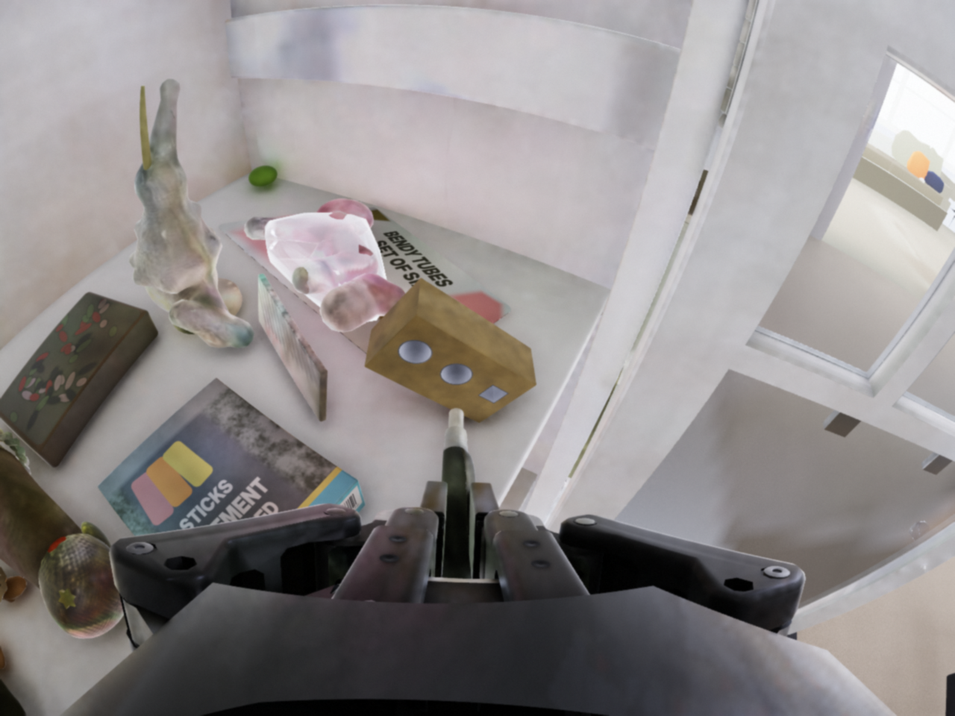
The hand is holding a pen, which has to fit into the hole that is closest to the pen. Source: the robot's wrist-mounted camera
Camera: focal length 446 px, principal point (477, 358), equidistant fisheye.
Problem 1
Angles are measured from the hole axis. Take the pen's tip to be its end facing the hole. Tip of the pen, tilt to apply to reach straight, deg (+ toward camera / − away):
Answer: 8°

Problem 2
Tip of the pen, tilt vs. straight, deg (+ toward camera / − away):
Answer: -8°

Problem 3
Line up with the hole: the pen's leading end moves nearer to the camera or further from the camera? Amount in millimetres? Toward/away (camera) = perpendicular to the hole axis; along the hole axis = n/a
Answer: 0 mm
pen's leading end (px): (456, 412)
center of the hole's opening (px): (456, 374)
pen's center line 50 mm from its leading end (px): (456, 516)
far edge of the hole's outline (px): (456, 384)
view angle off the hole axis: 49°

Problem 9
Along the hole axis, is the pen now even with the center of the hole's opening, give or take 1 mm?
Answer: no
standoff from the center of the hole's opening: 21 mm
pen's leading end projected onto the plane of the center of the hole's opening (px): (456, 374)
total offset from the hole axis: 0 mm
